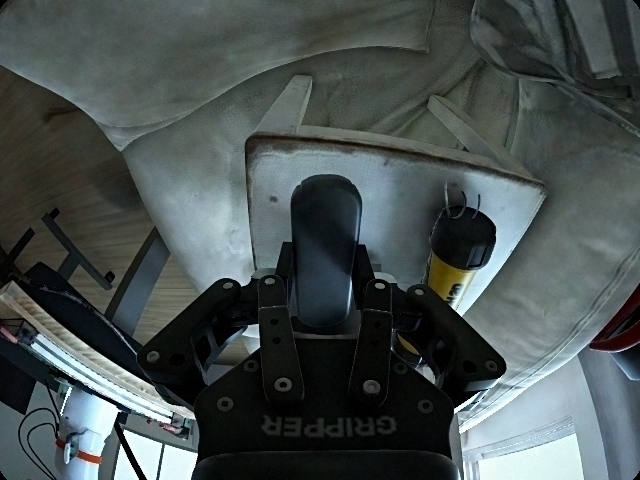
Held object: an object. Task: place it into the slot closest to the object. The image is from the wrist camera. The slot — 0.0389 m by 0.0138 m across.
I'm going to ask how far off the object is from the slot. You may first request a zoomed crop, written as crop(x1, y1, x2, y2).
crop(190, 120, 470, 400)
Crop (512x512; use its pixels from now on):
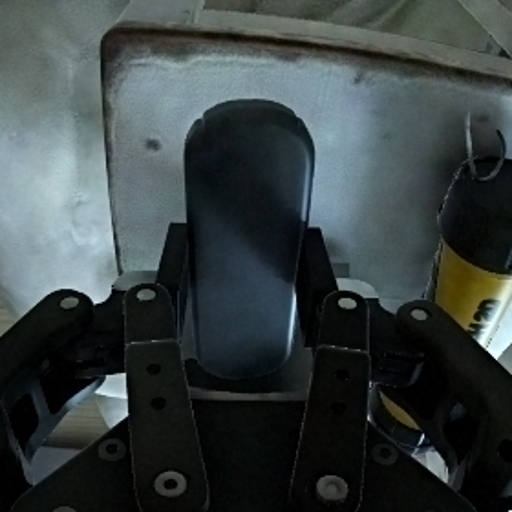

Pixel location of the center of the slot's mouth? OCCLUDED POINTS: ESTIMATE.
[223, 375]

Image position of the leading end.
[242, 369]

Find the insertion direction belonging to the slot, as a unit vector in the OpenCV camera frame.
[0.08, 0.74, 0.67]

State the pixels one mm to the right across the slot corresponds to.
2.4

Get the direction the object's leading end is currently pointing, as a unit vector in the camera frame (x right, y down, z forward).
[-0.02, 0.83, 0.56]

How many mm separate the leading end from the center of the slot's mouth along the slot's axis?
4.1 mm

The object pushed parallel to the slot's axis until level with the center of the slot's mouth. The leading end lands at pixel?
[243, 374]

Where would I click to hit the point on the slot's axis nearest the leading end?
[222, 370]

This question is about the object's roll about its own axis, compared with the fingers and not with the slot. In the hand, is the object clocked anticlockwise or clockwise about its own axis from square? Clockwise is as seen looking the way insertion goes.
anticlockwise

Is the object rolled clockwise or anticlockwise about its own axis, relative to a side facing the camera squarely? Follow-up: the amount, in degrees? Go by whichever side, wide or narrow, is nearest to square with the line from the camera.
anticlockwise, 8°

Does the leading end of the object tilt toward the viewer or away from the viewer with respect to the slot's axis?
toward

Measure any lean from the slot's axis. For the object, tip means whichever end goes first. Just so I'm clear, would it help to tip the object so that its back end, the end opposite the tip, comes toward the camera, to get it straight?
Yes

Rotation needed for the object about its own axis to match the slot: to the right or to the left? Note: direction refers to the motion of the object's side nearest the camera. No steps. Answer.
left

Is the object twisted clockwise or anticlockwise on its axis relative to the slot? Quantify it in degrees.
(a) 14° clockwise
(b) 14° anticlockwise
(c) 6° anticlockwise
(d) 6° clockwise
b

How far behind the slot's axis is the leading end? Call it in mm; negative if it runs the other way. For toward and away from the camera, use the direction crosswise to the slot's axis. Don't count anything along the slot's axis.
-1.3

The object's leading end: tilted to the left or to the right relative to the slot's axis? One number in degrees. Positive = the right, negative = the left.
-7

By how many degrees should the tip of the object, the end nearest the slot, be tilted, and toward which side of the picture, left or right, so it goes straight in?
7° to the right

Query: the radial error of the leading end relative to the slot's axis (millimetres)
8.2 mm
